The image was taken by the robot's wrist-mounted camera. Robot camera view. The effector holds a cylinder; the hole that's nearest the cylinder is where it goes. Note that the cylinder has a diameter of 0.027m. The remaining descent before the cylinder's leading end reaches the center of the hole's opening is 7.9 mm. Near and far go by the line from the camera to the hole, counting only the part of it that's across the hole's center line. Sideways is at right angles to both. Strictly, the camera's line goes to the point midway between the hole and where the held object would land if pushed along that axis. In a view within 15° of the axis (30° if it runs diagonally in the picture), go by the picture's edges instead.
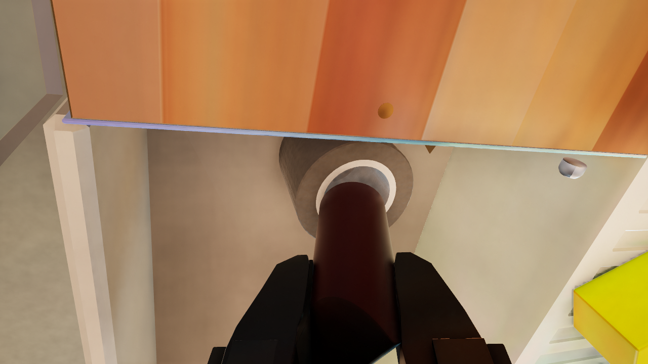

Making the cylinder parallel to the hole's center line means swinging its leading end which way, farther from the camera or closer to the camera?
closer
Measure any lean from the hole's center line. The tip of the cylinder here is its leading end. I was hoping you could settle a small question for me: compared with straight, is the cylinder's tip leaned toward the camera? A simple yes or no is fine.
No
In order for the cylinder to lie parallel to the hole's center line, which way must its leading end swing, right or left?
left
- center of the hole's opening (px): (356, 197)
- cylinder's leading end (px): (352, 209)
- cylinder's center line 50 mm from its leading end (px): (354, 297)
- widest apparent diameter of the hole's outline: 71 px
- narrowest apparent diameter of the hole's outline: 55 px
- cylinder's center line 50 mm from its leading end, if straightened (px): (405, 301)
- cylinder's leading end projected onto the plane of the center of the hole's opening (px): (346, 199)
